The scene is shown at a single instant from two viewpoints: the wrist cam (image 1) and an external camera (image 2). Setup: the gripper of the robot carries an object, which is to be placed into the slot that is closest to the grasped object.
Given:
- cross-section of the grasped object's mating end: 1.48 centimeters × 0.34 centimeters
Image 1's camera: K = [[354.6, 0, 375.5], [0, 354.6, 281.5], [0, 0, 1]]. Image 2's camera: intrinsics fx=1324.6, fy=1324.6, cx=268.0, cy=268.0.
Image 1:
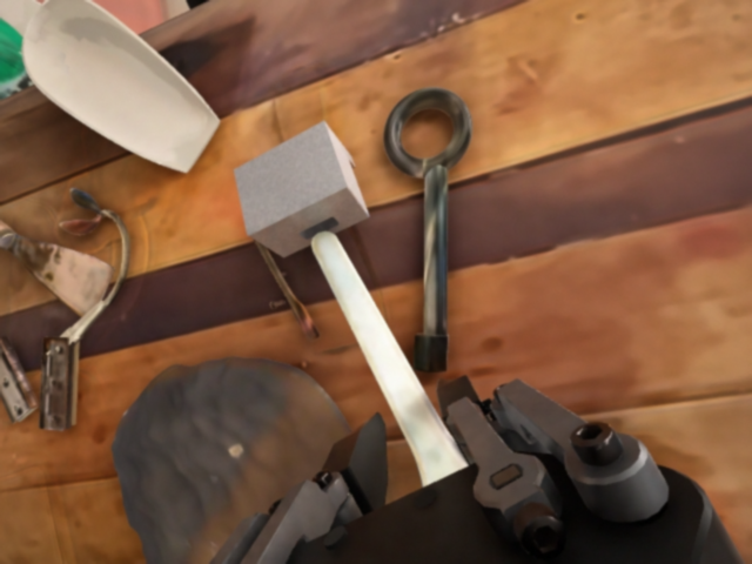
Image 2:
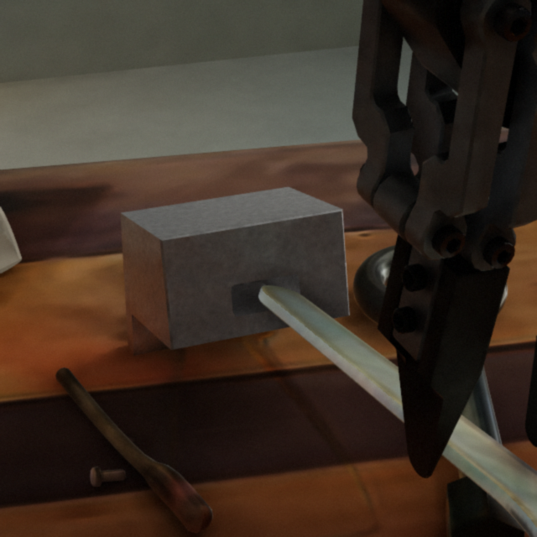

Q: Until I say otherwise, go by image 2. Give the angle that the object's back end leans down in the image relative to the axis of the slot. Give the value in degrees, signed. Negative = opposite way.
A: 11
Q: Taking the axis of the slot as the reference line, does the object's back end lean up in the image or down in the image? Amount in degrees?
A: Down, 11 degrees
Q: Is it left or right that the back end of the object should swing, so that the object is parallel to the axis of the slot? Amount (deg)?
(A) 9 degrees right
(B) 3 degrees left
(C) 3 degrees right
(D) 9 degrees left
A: D
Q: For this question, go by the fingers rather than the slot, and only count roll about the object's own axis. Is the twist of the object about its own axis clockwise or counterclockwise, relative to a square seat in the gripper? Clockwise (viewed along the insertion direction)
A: Clockwise
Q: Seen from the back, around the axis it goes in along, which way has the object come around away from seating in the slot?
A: Clockwise
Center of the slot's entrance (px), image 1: (319, 228)
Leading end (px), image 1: (319, 233)
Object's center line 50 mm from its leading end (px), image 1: (365, 319)
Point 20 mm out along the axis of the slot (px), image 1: (329, 261)
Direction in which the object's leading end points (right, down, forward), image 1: [-0.48, -0.85, 0.20]
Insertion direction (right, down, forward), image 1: [-0.30, -0.88, 0.37]
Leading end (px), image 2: (271, 290)
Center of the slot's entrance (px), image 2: (266, 295)
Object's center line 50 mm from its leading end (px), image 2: (369, 367)
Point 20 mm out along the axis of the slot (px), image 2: (292, 312)
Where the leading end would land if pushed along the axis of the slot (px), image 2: (265, 287)
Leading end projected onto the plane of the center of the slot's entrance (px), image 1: (317, 226)
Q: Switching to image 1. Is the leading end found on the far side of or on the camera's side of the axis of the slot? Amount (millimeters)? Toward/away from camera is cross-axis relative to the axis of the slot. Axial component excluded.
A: Camera's side, 2 mm
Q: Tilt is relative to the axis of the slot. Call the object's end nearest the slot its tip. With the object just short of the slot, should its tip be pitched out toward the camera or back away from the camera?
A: Back away from the camera
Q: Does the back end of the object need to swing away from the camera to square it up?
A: No
